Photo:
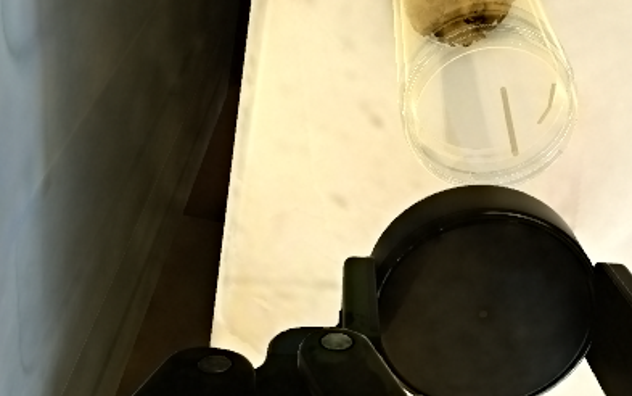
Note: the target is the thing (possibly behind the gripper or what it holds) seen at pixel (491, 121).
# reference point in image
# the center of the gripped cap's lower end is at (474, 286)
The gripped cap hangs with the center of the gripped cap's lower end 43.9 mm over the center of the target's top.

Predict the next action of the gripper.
Tilt the gripped cap's back end 5° to the left and 11° away from the viewer, pivoting on its leading end. Move the gripped cap 10.8 mm to the right and 16.5 mm toward the viewer. Then push it straight on.
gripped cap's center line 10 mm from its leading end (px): (480, 308)
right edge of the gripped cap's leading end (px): (584, 263)
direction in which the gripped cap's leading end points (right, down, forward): [-0.01, -0.43, 0.90]
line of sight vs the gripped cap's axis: 30°
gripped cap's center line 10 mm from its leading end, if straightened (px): (478, 316)
